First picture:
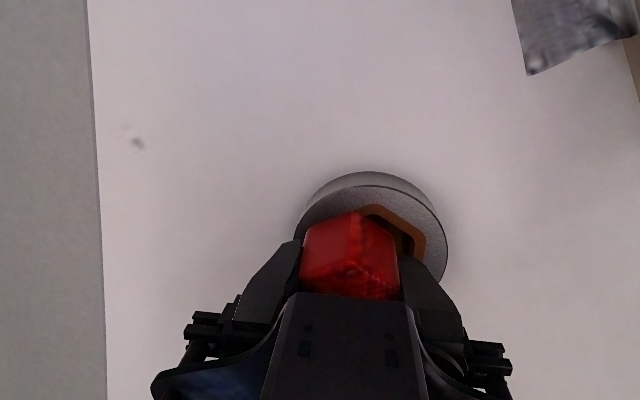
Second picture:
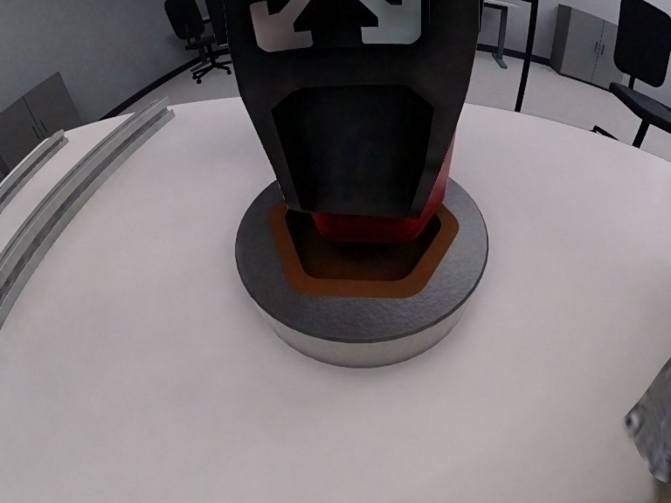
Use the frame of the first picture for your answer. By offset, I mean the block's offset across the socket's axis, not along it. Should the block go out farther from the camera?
Yes
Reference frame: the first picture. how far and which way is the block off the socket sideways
9.2 mm left
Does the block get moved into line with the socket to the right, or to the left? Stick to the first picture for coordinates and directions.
right
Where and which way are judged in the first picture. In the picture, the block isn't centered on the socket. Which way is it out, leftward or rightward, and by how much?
Leftward, 9.2 mm
